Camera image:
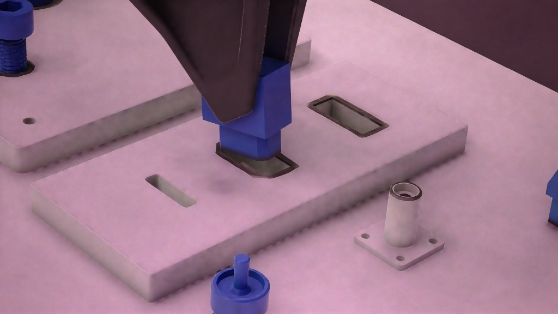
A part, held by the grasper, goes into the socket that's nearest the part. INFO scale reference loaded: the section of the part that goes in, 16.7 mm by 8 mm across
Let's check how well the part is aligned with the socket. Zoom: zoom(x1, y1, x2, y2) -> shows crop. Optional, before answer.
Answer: zoom(200, 70, 340, 210)
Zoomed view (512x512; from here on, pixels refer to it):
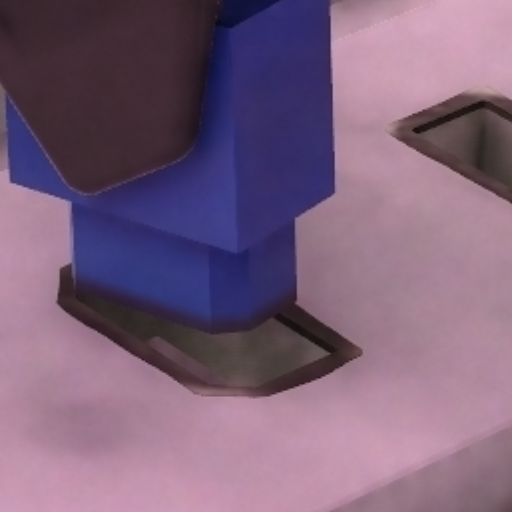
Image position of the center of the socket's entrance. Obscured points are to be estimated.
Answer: (196, 317)
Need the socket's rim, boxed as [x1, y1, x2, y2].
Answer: [75, 246, 330, 386]
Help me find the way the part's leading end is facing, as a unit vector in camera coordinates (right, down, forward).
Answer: [0.02, 0.89, 0.46]
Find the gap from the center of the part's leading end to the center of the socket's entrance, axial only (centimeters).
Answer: 0.16
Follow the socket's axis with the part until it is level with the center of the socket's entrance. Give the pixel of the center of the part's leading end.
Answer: (174, 310)
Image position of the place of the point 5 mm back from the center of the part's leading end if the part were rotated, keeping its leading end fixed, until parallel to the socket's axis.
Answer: (179, 234)
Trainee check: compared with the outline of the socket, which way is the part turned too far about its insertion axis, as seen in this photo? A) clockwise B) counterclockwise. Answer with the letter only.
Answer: B
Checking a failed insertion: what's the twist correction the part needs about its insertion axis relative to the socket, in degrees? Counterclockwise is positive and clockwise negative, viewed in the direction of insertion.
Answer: -10.6°
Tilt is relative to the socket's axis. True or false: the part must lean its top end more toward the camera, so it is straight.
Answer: True
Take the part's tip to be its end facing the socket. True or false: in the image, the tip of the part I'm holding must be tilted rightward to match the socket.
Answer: False
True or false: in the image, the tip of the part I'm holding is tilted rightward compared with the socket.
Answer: True
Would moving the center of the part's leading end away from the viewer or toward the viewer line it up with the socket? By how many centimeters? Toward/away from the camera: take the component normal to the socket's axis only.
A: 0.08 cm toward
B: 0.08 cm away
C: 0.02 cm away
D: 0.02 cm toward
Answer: A
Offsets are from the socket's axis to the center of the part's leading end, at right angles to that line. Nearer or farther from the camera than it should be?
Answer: farther
